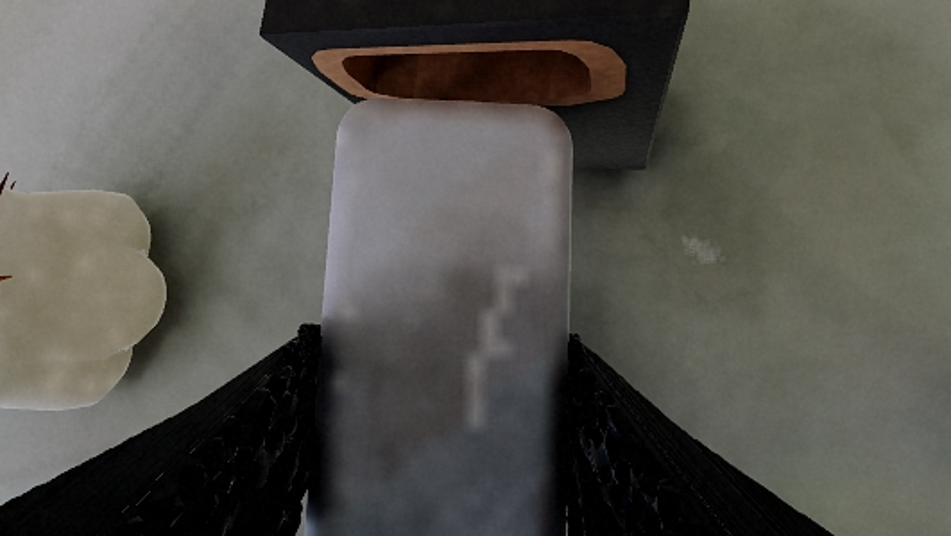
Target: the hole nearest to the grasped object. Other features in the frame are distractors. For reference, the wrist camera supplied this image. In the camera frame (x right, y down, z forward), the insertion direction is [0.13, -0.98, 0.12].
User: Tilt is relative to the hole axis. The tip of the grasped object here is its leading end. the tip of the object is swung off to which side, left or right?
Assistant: left
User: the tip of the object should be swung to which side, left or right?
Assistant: right
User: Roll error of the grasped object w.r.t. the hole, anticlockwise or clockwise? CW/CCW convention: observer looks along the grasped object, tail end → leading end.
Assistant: Clockwise
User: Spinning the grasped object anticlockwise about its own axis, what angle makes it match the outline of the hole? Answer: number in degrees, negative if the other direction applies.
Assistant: +19
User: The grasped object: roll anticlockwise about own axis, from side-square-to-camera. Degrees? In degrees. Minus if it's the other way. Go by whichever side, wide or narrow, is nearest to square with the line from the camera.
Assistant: +1
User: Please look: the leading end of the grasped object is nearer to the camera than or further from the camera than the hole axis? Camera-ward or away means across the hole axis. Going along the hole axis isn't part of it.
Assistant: Further
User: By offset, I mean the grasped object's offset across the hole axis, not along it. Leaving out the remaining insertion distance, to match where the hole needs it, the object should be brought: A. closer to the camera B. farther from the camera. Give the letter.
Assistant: A
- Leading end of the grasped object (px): (457, 106)
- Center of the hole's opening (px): (462, 79)
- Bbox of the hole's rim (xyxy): [343, 50, 591, 100]
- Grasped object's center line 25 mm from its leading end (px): (451, 218)
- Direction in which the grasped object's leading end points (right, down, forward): [0.05, -0.99, 0.12]
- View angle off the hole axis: 67°
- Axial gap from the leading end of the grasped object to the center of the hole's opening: 4.1 mm
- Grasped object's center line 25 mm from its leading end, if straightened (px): (441, 217)
